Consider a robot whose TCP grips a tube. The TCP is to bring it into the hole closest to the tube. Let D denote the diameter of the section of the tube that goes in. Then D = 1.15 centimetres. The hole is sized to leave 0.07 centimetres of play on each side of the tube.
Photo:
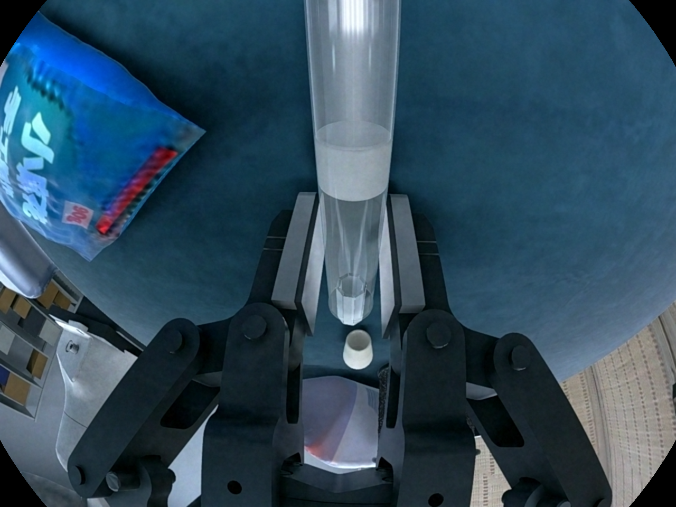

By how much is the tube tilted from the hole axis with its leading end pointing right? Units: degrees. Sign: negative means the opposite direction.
-1

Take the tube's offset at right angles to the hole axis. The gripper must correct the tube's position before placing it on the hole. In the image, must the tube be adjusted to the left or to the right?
To the right
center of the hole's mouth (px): [358, 340]
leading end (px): [350, 313]
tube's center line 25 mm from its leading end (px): [351, 284]
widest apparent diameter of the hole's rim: 22 px
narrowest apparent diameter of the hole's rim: 20 px
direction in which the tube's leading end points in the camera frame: [0.03, 0.66, 0.75]
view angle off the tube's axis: 28°
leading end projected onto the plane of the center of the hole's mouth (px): [351, 341]
